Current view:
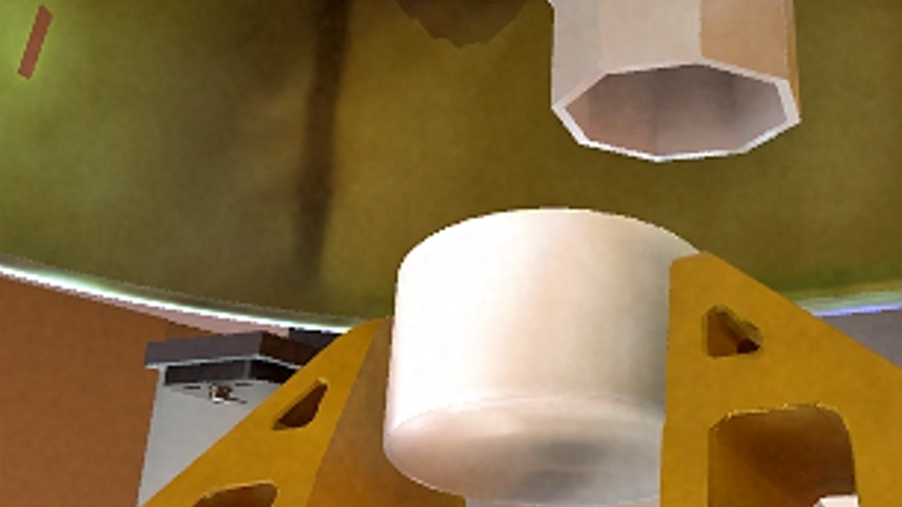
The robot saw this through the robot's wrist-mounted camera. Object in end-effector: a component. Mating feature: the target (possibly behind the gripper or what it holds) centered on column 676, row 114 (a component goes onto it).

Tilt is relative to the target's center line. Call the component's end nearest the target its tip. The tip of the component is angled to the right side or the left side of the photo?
It is angled to the left side.
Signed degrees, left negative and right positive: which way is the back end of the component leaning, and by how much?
+2°
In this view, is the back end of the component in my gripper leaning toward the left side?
No
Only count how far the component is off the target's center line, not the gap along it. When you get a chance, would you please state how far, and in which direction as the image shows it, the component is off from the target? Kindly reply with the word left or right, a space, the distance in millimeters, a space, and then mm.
left 13.6 mm
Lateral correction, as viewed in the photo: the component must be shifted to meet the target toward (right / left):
Right
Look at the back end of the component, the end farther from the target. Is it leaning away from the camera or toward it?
Toward it
